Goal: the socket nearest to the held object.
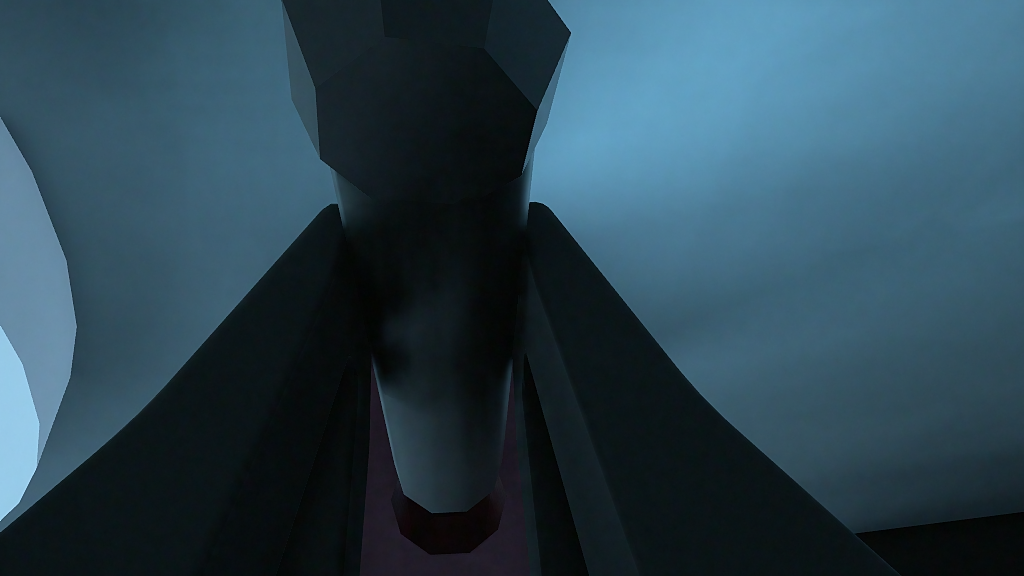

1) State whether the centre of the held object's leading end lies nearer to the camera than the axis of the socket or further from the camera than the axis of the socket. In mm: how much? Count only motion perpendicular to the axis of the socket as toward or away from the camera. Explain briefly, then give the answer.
Leading end at (448, 461), socket at (449, 497)
Gap along the axis ≈ 23.8 mm
Pushed straight in, it lands at (448, 515)
Its miss has a component of 18.4 px nearer to the camera
Scale that way ≈ 5.56 px/mm
Offset = 18.4 / 5.56 = 3.3 mm
=> nearer, 3.3 mm
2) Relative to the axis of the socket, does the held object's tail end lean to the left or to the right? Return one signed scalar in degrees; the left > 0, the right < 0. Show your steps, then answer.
Leading end at (448, 461)
50 mm back along its center line: (441, 240)
If it were straight, that would be at (448, 237)
The difference has a component of 6.7 px to the left
At about 11.17 px/mm, that's 6.7 / 11.17 = 0.6 mm
Its tail end leans asin(0.6 / 50) = 1° that way, so its leading end points to the right
=> 1
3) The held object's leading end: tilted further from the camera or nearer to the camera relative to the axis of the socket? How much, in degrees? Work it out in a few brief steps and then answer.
If it were straight, the held object would be seen about 23° from end-on
It's seen about 23° from end-on
Its tail end leans 23 - 23 = 0°
=> 0 deg
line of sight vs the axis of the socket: 20 deg
